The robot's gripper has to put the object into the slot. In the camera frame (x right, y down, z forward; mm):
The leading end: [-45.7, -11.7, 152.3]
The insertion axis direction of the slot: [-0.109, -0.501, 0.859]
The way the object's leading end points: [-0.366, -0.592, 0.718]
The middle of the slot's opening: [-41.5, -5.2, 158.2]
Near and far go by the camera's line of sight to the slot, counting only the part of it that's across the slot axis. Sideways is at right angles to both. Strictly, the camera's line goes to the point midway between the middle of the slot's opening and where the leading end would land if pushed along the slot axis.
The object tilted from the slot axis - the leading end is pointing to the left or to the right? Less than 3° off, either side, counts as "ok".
Left
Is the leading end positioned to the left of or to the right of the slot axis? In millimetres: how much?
7.3 mm left
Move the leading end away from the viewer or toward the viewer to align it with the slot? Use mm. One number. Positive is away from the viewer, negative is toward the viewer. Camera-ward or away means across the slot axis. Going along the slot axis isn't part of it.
6.4
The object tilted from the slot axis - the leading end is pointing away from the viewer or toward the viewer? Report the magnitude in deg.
2° toward
